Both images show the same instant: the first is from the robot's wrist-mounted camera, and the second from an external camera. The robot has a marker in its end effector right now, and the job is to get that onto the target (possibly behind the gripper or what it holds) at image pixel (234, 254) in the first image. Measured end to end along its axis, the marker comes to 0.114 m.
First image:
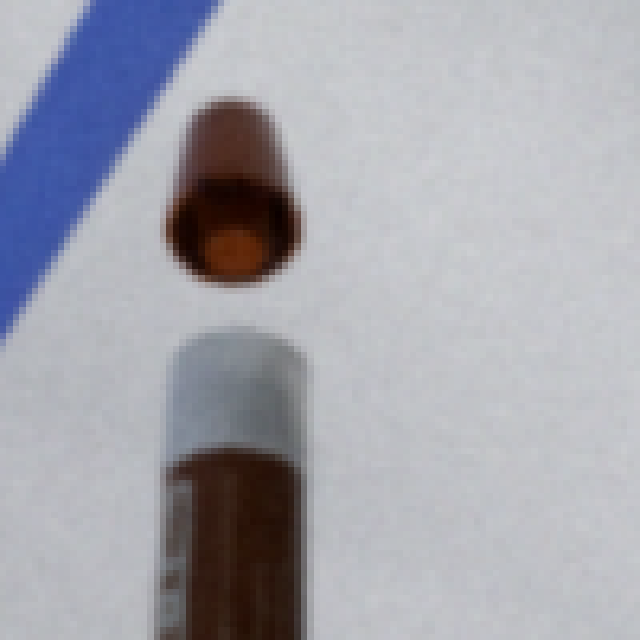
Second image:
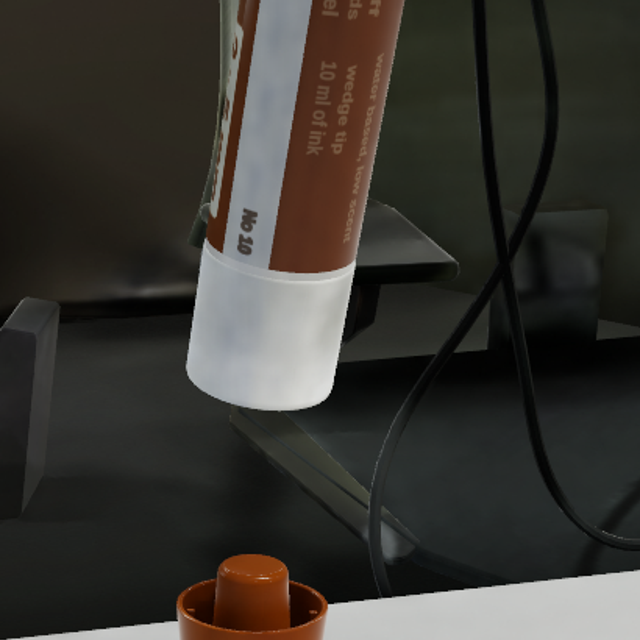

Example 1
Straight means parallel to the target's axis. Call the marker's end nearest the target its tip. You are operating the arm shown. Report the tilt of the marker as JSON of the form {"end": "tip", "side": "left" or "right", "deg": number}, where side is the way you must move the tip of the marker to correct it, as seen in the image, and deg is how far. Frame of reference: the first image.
{"end": "tip", "side": "left", "deg": 3}
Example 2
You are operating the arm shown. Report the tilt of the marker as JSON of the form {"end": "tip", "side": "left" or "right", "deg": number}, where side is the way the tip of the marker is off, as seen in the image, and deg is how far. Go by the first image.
{"end": "tip", "side": "right", "deg": 3}
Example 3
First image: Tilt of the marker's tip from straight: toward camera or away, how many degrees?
Toward, 11°
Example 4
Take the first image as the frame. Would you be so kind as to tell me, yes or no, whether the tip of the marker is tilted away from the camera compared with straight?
No
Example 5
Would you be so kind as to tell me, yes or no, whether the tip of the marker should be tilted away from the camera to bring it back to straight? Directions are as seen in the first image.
Yes
